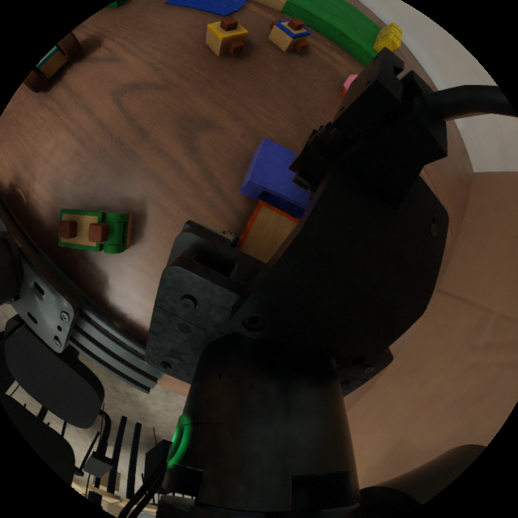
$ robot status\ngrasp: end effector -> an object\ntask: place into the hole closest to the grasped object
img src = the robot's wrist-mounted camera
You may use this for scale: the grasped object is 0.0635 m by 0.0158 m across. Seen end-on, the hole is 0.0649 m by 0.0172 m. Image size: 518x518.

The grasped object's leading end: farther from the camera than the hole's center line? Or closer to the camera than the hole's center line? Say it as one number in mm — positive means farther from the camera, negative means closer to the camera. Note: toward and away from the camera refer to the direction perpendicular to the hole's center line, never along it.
2
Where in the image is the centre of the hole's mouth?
[294, 209]
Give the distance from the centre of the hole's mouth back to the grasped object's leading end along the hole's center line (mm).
8
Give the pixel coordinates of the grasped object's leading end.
[291, 219]
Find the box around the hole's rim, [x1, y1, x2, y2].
[256, 190, 329, 225]
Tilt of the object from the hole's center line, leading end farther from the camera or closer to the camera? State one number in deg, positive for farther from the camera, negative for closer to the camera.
-1
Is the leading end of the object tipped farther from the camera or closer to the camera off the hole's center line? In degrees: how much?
1 deg closer
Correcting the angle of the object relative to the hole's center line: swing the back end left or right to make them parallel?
right
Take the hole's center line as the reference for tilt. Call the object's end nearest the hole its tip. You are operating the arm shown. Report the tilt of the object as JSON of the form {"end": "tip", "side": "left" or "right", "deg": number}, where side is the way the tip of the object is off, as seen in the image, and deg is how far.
{"end": "tip", "side": "right", "deg": 9}
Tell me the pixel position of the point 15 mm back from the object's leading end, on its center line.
[284, 234]
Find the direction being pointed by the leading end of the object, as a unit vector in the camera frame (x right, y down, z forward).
[0.42, -0.90, 0.11]
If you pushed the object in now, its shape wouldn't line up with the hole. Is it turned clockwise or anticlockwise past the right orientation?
It's turned anticlockwise past it.
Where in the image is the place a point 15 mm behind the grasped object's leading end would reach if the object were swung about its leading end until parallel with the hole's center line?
[287, 235]
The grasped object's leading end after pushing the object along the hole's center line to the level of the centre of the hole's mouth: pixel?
[293, 210]
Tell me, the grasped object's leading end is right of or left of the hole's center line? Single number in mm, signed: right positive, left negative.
0
